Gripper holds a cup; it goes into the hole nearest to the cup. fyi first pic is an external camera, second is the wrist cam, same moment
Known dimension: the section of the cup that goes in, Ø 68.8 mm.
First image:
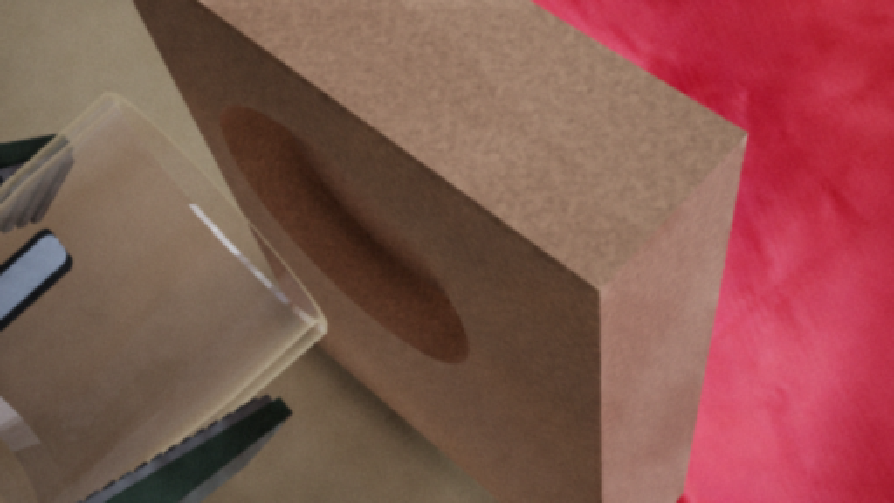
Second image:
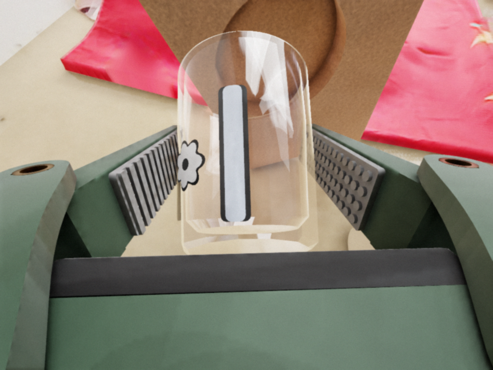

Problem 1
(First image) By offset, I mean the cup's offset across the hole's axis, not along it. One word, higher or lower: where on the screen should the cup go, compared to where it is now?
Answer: lower
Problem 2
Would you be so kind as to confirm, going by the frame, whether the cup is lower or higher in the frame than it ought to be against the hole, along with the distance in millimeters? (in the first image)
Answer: Higher, 21.8 mm
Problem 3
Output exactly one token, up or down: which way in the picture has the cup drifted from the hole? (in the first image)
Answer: up
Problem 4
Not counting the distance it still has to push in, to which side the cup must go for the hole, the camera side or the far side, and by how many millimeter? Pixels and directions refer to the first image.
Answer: To the camera side, 6.2 mm.
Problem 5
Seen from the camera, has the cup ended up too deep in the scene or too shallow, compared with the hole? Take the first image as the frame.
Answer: Too deep
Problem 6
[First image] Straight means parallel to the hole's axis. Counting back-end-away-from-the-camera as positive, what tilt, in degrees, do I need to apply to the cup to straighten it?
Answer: -16 degrees
